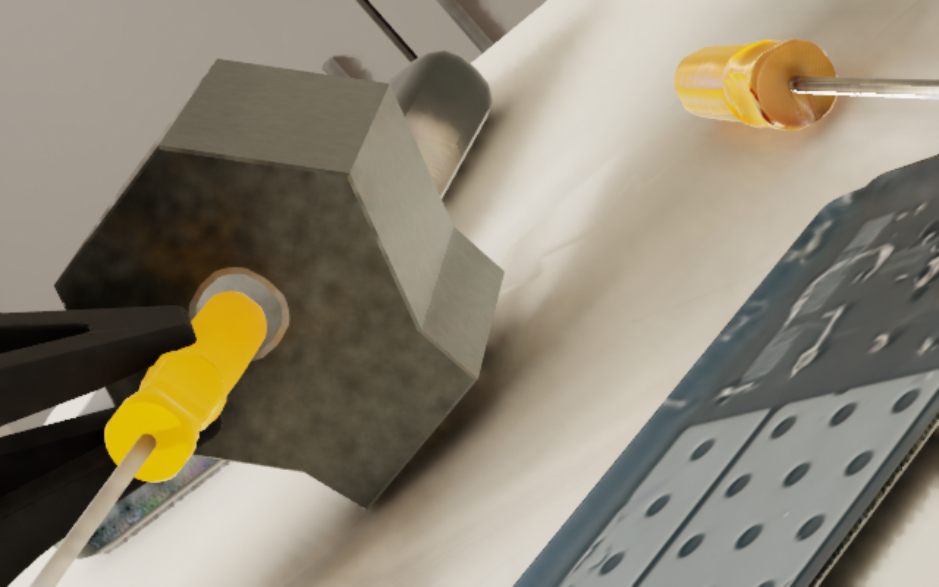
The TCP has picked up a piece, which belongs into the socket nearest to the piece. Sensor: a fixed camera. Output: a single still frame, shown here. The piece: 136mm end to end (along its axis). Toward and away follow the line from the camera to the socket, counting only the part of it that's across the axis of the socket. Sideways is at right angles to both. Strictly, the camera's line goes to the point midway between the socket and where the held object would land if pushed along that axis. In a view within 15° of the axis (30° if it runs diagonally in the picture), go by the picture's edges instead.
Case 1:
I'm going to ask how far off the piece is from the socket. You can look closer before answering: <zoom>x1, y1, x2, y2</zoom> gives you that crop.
<zoom>80, 220, 340, 480</zoom>
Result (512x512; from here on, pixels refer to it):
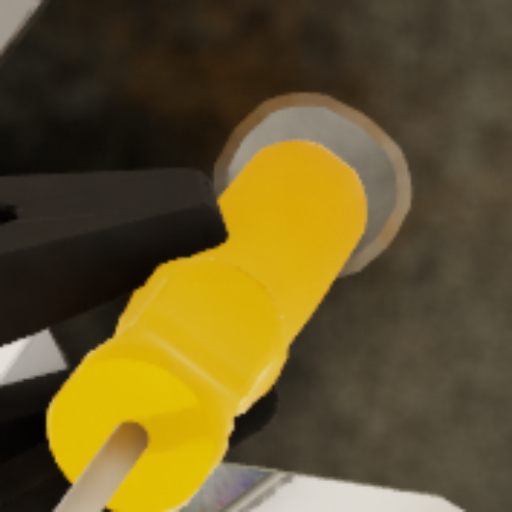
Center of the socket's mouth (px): (312, 186)
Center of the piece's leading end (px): (306, 196)
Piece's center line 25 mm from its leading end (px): (227, 307)
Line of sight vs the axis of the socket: 24°
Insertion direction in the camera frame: [0.10, -0.36, 0.93]
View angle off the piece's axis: 25°
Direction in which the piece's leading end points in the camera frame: [0.16, -0.33, 0.93]
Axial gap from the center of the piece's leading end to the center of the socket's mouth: 1.8 mm
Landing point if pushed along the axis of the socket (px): (310, 188)

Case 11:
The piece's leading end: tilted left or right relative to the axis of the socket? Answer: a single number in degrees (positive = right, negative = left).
4

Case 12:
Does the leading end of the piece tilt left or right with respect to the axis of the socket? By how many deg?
4° right
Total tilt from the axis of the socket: 4°
